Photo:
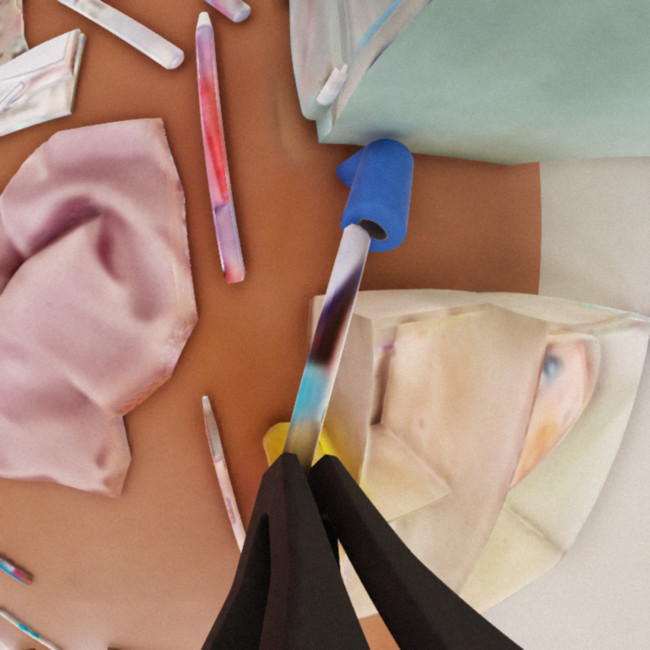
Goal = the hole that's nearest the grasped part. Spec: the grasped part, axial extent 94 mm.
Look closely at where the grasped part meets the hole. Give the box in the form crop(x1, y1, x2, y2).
crop(300, 160, 460, 320)
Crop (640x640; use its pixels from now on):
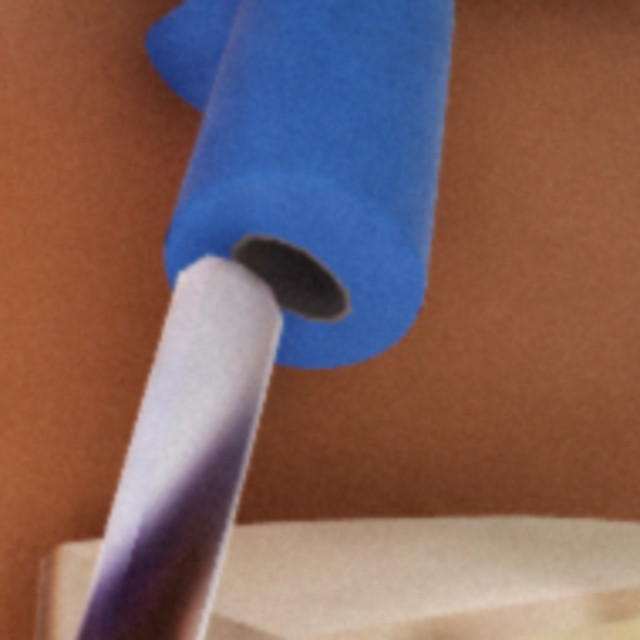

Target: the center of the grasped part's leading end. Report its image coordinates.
(238, 275)

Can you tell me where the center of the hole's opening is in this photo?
(292, 279)

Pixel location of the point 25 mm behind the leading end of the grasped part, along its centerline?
(158, 582)

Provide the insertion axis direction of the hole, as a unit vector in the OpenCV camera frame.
[0.24, -0.86, 0.46]

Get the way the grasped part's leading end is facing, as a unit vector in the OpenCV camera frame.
[0.26, -0.94, 0.22]

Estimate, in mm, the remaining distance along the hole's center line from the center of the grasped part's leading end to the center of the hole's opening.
1.4 mm

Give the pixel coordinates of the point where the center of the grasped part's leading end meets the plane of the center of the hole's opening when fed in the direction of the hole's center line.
(241, 262)

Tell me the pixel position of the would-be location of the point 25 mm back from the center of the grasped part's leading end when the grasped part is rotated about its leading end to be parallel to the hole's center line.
(168, 543)

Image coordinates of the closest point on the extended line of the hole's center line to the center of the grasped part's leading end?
(289, 292)

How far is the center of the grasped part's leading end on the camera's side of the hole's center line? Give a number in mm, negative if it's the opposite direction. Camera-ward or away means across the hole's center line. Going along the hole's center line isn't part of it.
0.5

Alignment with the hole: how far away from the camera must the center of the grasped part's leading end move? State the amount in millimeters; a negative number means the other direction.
0.5

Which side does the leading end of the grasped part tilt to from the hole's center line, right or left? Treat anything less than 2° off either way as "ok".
ok

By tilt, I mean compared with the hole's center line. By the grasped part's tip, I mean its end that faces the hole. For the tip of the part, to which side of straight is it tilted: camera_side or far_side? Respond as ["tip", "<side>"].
["tip", "camera_side"]

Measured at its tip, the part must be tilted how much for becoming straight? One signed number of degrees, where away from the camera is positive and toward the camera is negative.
+15°

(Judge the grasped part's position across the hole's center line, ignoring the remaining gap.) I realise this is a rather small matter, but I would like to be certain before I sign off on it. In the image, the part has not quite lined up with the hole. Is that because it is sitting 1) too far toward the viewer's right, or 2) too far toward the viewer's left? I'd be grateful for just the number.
2

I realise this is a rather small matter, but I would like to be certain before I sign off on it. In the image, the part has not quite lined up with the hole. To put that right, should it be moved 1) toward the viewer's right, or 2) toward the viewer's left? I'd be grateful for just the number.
1
